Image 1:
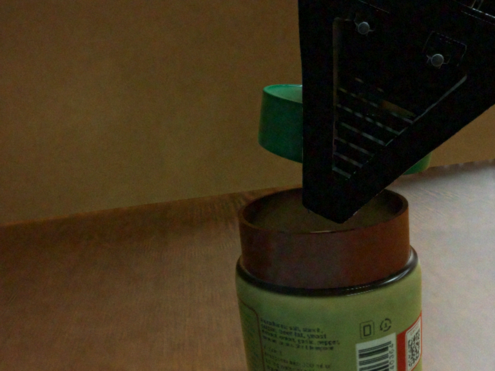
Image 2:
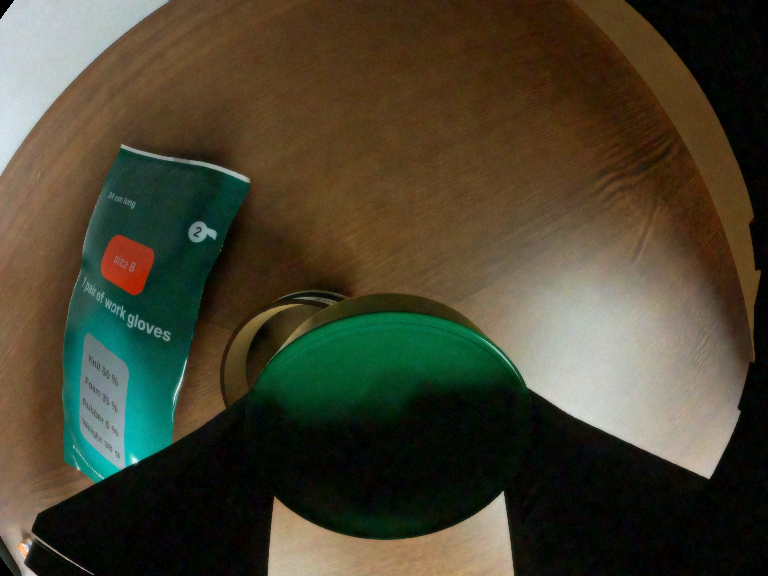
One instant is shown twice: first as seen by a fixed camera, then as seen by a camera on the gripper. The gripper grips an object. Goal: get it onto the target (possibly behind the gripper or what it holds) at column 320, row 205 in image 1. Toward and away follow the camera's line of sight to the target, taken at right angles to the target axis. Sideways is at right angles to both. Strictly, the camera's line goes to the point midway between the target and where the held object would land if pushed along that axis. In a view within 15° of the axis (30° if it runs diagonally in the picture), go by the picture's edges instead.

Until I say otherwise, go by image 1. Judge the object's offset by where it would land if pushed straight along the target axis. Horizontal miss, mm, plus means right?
8.9 mm
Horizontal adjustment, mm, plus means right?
-8.9 mm
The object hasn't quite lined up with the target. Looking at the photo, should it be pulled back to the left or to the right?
It should be pulled back to the left.
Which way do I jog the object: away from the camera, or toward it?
toward
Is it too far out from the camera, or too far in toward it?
Too far out from the camera, 26.7 mm.
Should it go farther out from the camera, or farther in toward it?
Farther in toward the camera, 26.7 mm.
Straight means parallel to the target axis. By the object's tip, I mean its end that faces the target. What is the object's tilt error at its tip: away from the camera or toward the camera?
The tip is off by 3° away from the camera.
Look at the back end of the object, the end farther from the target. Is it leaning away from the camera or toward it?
Toward it
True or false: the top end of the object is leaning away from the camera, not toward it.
False
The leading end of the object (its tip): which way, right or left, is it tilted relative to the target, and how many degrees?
Left, 13°
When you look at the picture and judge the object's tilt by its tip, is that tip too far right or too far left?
The tip is too far left.
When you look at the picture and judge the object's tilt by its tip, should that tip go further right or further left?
The tip should go further right.
